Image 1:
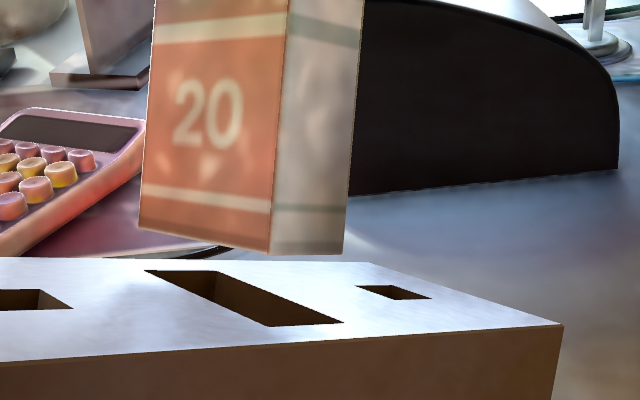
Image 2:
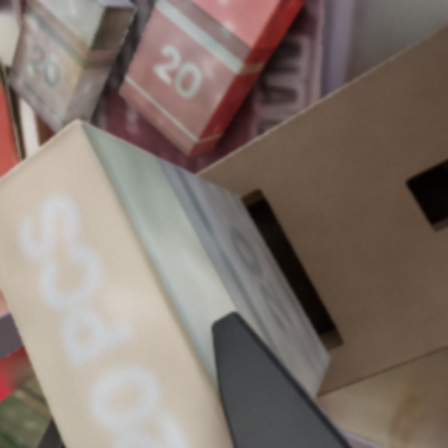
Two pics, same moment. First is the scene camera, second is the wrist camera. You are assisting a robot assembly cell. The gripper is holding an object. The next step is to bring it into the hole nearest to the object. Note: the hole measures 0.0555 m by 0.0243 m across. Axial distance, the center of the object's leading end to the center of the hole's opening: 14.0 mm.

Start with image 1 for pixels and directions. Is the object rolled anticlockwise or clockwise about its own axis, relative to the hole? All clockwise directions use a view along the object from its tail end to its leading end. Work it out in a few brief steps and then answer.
Across its leading end, its midline runs from (196, 240) to (269, 241)
Matched to the hole, that would run from (195, 240) to (270, 241)
So it's rolled about 2° anticlockwise
Answer: Anticlockwise

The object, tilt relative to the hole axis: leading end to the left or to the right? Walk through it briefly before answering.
Leading end at (234, 240)
50 mm back along its center line: (251, 41)
If it were straight, that would be at (264, 41)
The difference has a component of 13.9 px to the left
At about 4.06 px/mm, that's 13.9 / 4.06 = 3.4 mm
Its tail end leans asin(3.4 / 50) = 4° that way, so its leading end points to the right
Answer: Right

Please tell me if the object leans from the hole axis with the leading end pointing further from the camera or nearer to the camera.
Nearer

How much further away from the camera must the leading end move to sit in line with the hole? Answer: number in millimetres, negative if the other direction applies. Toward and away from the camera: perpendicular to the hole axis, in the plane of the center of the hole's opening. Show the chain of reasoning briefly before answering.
Leading end at (234, 240), hole at (238, 295)
Gap along the axis ≈ 14.0 mm
Pushed straight in, it lands at (226, 295)
Its miss has a component of 2.1 px nearer to the camera
Scale that way ≈ 0.83 px/mm
Offset = 2.1 / 0.83 = 2.5 mm
Answer: +2.5
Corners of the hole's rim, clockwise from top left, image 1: (142, 270), (215, 270), (346, 323), (268, 327)
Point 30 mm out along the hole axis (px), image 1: (256, 179)
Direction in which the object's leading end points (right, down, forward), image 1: [-0.09, 1.00, 0.04]
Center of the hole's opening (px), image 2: (266, 280)
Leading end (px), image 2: (248, 291)
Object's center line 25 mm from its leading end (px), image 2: (224, 298)
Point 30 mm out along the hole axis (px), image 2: (250, 292)
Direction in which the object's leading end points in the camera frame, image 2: [0.40, 0.04, 0.91]
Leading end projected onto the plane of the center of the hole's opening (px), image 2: (256, 286)

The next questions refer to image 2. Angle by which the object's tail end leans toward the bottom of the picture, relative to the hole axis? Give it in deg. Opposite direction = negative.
-4

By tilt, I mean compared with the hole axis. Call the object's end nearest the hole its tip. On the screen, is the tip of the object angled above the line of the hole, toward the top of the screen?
No
